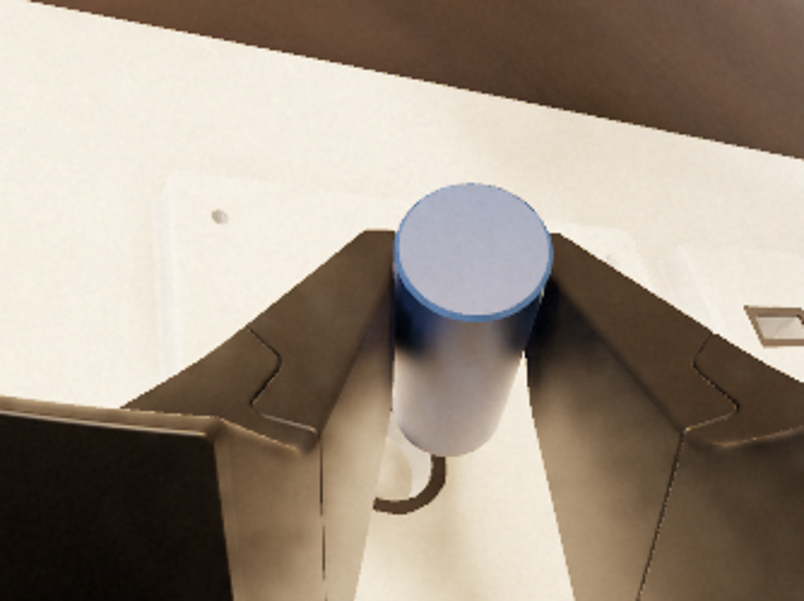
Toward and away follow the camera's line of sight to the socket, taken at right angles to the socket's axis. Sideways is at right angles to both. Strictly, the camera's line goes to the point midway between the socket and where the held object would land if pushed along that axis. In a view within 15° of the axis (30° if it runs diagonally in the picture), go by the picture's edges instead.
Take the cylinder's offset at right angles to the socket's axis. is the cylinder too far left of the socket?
no
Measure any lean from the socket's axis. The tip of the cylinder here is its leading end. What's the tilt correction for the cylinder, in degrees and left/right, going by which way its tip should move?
11.5° left
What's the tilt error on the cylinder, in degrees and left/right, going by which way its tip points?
11.5° right
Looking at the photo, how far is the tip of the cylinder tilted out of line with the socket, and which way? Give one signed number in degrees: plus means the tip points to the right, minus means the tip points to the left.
11.5°
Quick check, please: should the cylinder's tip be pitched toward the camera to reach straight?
Yes
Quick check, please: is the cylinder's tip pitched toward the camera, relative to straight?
No
